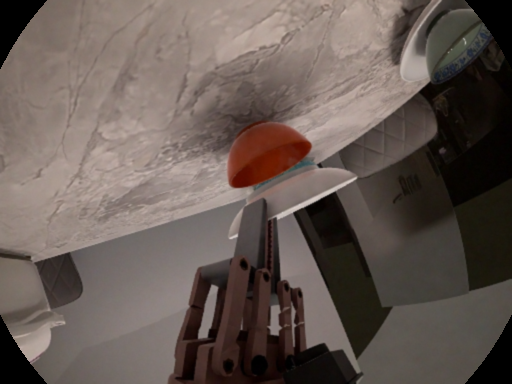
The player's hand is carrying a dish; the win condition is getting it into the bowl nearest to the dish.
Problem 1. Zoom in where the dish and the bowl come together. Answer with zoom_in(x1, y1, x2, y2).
zoom_in(170, 70, 320, 220)
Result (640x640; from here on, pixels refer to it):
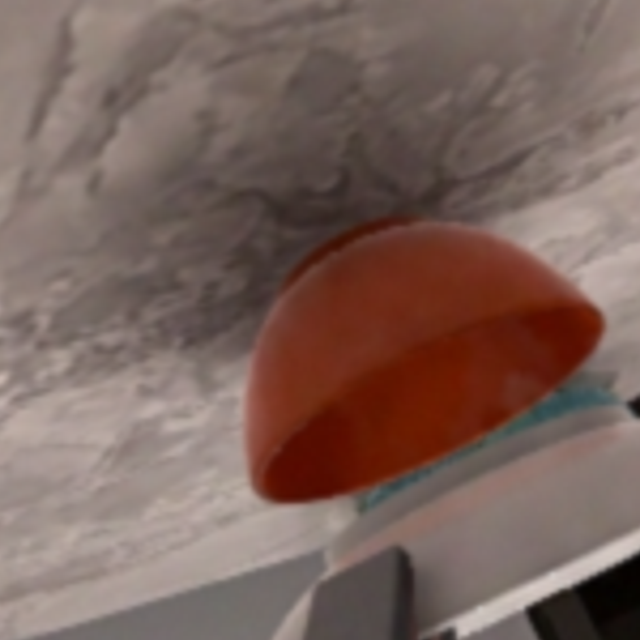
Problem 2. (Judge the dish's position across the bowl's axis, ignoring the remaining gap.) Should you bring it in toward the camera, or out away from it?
Out away from it
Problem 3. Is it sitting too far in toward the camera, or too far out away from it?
Too far in toward the camera
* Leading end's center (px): (478, 487)
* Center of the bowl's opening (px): (434, 415)
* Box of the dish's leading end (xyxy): [324, 404, 626, 560]
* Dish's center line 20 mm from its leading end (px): (511, 556)
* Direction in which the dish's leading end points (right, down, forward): [-0.41, -0.89, 0.19]
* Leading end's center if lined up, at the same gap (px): (477, 502)
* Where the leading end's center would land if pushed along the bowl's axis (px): (430, 393)
